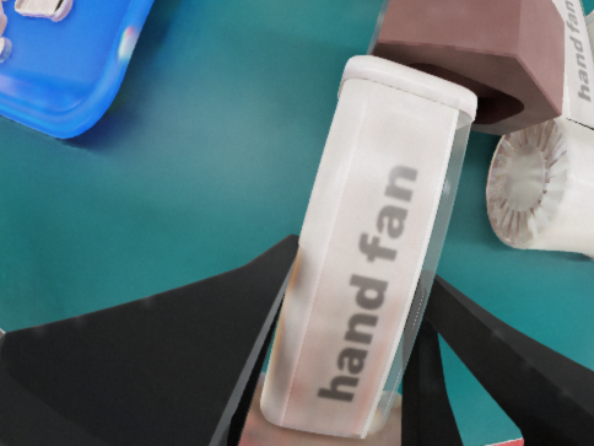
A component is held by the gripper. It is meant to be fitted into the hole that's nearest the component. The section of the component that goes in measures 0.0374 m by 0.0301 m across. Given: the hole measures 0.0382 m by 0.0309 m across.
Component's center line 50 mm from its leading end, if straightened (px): [361, 260]
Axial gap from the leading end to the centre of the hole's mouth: 2.3 mm
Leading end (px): [407, 88]
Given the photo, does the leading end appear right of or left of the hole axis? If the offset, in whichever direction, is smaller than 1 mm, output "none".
Left
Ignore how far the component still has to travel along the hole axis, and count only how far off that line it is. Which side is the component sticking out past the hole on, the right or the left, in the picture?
left
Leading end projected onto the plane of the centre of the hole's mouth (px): [408, 81]
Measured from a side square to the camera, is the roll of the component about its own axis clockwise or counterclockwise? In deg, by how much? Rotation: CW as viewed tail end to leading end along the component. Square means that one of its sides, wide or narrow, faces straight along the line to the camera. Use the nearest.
Clockwise, 11 degrees
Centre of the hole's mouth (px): [454, 98]
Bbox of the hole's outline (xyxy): [390, 63, 524, 124]
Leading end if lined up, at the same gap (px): [453, 105]
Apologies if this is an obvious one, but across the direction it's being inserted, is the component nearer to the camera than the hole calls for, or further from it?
nearer
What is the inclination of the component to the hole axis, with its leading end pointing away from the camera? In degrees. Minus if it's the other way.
-1
